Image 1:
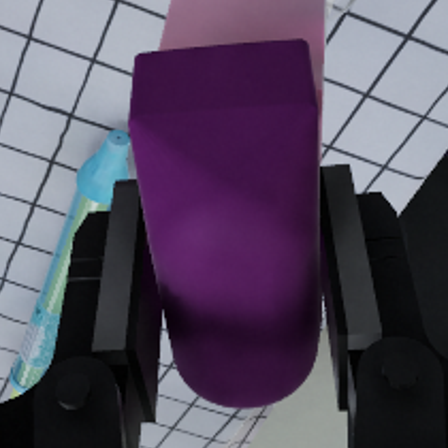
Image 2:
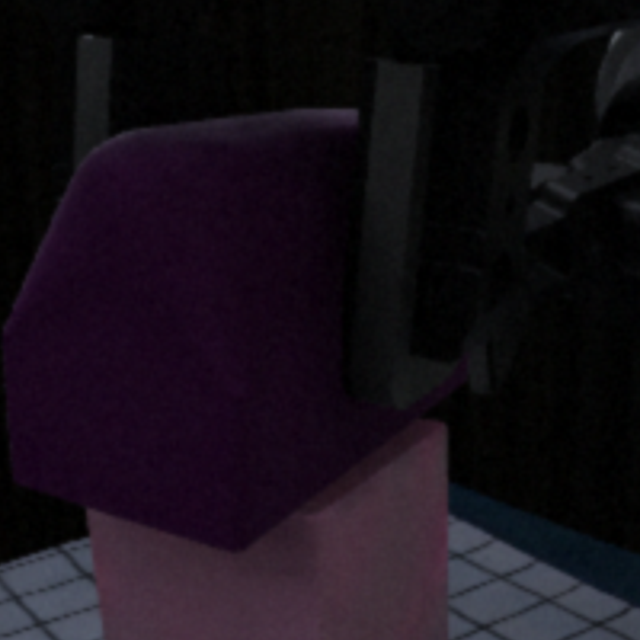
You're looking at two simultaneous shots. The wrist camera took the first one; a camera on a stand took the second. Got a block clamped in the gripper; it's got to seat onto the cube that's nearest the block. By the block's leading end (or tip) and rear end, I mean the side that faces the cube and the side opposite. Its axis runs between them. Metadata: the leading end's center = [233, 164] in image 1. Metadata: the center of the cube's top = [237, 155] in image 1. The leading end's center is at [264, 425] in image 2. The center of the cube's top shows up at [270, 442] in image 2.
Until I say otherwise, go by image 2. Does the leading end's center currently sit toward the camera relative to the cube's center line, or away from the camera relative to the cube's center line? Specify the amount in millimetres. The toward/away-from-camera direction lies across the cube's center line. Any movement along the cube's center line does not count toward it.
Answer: Away, 0.2 mm

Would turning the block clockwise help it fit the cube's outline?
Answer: Yes.

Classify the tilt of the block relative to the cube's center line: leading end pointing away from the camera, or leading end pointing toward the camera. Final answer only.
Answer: Away

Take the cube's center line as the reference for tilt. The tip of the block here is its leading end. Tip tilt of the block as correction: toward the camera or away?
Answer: As correction, the tip should be tilted 3.8° toward the camera.

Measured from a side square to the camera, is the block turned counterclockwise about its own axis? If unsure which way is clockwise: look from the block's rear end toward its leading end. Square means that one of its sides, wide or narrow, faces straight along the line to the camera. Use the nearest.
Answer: No
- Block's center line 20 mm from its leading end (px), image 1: [235, 245]
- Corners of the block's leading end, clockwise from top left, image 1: [132, 49], [308, 36], [314, 255], [174, 264]
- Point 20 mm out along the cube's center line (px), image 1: [229, 234]
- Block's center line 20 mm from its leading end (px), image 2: [270, 269]
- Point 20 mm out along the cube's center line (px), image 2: [263, 285]
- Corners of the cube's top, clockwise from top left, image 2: [75, 466], [236, 387], [451, 418], [317, 515]
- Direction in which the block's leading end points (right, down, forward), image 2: [-0.09, 0.94, 0.34]
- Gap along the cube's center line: 2.2 mm
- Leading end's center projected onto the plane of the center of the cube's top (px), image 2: [265, 441]
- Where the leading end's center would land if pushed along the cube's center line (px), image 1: [234, 156]

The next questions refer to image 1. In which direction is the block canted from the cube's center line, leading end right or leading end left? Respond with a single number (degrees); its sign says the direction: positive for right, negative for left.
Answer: -5.7

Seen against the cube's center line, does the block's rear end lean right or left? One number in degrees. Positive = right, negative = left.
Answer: 5.7
